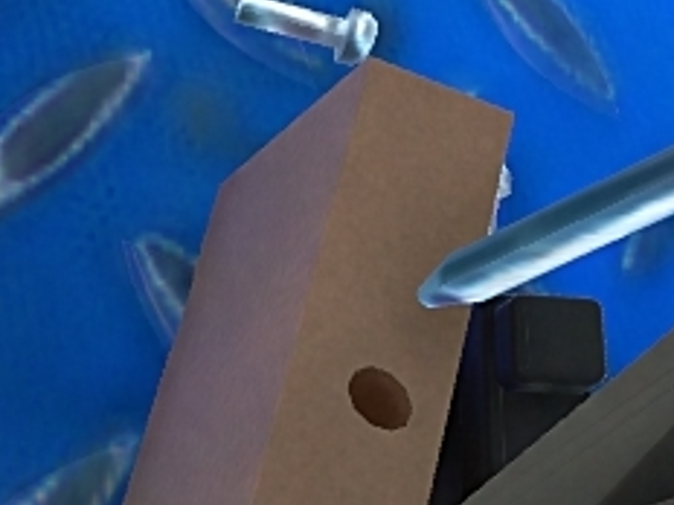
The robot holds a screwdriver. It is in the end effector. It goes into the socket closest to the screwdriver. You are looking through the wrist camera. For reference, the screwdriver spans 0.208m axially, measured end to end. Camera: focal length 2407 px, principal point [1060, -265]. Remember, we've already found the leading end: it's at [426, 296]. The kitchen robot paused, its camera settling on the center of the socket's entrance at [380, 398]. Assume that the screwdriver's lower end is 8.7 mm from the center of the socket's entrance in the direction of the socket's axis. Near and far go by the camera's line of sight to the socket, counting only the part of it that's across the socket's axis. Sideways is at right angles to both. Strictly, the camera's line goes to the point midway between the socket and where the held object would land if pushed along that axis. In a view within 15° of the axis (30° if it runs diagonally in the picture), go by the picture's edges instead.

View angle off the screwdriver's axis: 30°
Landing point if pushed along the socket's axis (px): [386, 324]
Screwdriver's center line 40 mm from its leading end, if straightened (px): [633, 152]
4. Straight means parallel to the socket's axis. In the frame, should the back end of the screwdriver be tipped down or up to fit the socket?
up
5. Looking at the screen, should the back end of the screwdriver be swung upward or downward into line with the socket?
upward
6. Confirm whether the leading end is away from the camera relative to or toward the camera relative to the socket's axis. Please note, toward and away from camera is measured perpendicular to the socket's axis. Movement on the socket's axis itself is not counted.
Away
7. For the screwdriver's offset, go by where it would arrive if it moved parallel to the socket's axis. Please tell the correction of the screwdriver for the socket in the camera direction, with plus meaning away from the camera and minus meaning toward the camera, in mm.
-5.0 mm
